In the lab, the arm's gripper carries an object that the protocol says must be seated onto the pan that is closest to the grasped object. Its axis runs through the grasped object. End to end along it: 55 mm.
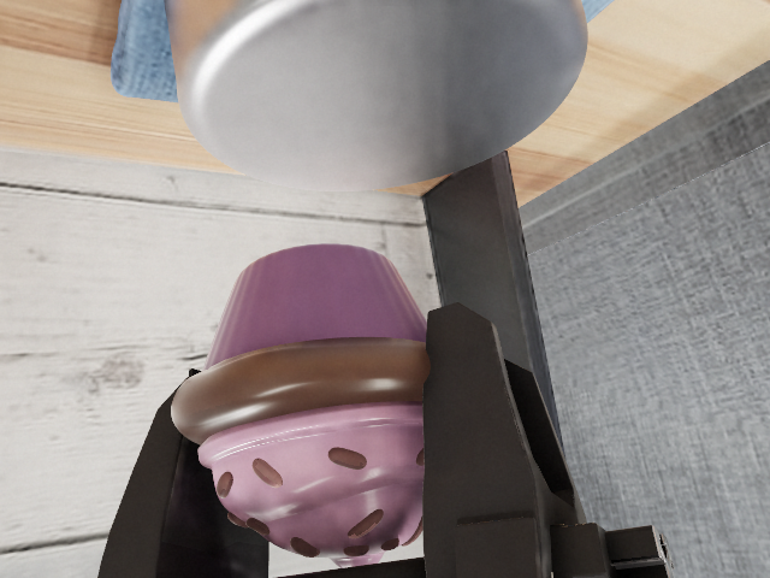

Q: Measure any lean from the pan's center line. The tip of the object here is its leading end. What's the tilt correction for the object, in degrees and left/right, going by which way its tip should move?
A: 2° left

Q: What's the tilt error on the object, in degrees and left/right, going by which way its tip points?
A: 2° right

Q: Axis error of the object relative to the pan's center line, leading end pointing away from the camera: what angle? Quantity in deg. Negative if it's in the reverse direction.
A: 5

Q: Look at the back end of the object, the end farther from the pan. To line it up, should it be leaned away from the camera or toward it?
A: Away

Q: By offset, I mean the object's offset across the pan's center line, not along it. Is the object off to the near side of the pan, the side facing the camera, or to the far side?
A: near

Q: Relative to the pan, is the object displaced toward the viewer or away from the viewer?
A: Toward the viewer
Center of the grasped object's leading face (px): [316, 273]
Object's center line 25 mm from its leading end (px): [327, 401]
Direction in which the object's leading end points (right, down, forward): [-0.12, -0.93, 0.36]
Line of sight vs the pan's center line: 60°
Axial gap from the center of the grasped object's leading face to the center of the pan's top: 38 mm
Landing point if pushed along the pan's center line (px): [293, 101]
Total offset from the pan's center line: 23 mm
